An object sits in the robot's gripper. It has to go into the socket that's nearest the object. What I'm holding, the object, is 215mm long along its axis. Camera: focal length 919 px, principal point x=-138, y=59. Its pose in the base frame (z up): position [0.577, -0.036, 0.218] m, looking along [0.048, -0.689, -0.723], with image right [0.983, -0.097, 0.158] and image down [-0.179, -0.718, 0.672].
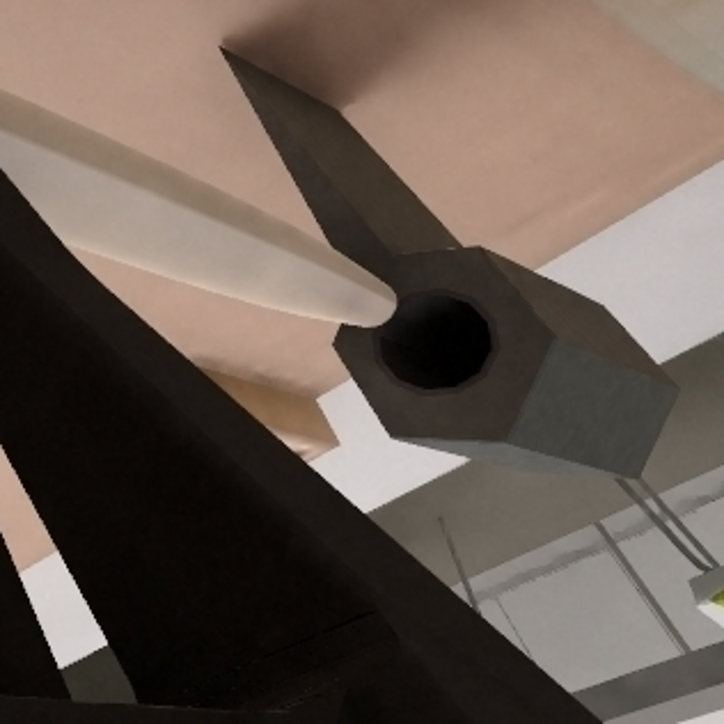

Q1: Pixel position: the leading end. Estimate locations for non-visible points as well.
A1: x=376, y=306
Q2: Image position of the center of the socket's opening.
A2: x=432, y=341
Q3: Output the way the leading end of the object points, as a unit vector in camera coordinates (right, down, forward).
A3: [0.83, 0.35, 0.43]
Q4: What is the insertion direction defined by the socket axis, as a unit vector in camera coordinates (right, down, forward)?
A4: [0.81, 0.33, 0.48]
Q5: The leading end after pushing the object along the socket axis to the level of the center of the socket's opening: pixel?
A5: x=387, y=310
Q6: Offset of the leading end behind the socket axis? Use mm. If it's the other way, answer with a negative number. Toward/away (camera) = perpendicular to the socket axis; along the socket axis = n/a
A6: 7.0
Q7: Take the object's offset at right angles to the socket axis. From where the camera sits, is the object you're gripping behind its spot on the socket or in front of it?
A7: Behind
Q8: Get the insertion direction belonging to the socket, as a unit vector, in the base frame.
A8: [0.76, -0.65, 0.00]
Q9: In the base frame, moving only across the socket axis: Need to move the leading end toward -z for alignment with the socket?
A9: No
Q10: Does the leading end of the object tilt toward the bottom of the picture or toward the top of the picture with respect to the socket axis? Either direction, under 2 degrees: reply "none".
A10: none
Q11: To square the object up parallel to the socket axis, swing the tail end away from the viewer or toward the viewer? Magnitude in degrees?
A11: 3.4 degrees toward
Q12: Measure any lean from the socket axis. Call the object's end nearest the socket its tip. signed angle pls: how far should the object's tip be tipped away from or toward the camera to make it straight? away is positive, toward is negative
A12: +3.4°
